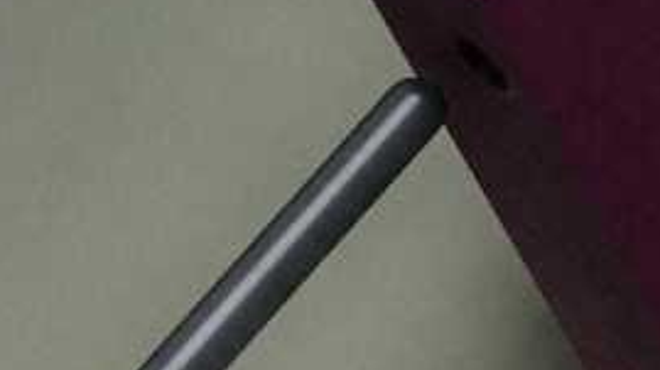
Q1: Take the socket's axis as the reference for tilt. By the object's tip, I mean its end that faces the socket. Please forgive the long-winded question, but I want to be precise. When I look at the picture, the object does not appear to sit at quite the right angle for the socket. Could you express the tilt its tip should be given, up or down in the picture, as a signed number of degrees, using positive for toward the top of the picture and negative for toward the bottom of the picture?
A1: -3°

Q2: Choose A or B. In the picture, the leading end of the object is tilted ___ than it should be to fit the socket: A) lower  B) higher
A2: B

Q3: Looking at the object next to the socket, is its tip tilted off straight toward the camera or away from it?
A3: Its tip is tilted off away from the camera.

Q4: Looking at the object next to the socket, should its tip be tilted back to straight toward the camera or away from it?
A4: Its tip should be tilted back toward the camera.

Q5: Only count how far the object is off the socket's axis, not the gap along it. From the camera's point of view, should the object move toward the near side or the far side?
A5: Toward the near side.

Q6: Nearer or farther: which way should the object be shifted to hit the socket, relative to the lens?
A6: Nearer
